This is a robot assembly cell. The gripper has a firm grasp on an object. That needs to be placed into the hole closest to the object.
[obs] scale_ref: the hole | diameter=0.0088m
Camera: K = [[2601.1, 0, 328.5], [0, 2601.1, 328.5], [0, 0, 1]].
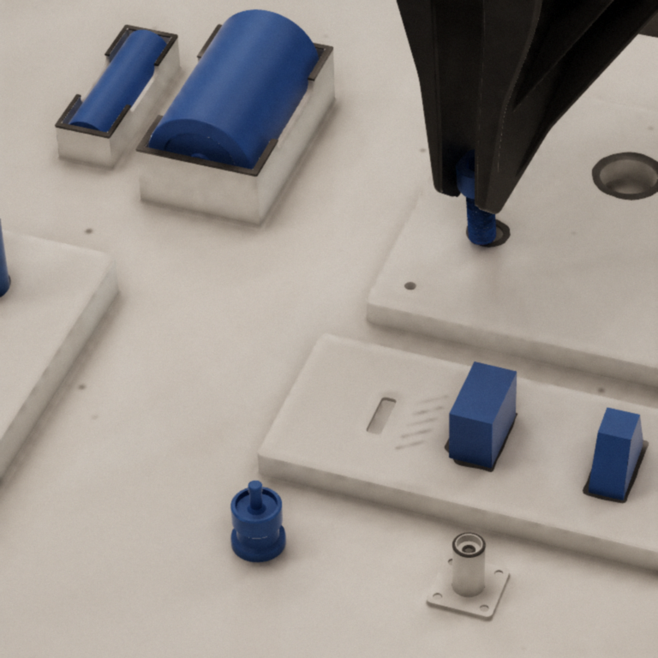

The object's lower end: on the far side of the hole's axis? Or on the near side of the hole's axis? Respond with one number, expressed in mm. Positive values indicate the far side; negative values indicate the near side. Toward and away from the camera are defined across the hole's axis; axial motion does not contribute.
-3.3
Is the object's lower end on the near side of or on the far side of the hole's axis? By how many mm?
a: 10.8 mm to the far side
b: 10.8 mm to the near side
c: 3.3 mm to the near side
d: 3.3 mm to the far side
c
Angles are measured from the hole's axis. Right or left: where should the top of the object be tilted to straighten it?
right
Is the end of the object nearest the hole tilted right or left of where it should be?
right
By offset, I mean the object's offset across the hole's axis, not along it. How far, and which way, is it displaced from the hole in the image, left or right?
1.6 mm left
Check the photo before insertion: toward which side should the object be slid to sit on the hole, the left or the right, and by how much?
The right, 1.6 mm
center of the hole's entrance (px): (488, 232)
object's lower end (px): (482, 236)
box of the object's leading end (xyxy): [468, 227, 496, 246]
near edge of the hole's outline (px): (487, 242)
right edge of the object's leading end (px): (496, 236)
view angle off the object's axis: 45°
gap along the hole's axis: 1.1 mm
